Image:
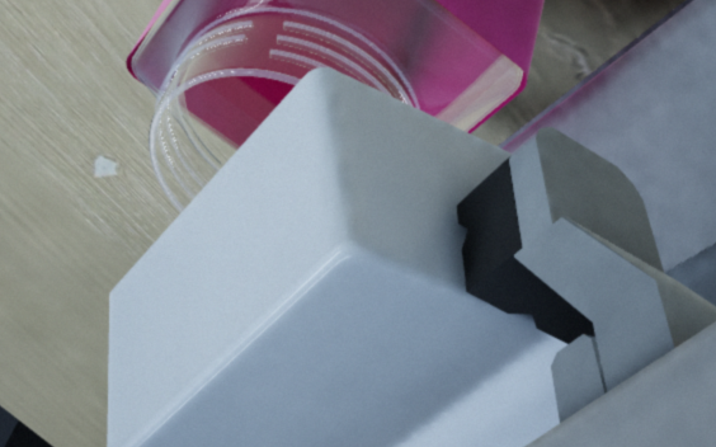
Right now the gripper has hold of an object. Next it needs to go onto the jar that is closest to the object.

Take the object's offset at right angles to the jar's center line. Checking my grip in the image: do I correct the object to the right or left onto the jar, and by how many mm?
Left, 17 mm

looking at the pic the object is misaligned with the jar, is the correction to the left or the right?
to the left

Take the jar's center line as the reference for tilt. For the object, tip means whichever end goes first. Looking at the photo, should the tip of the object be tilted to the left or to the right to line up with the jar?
To the right.

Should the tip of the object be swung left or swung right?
It should be swung right.

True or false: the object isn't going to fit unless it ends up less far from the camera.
False

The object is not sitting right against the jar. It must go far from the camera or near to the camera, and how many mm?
Far from the camera, by 8 mm.
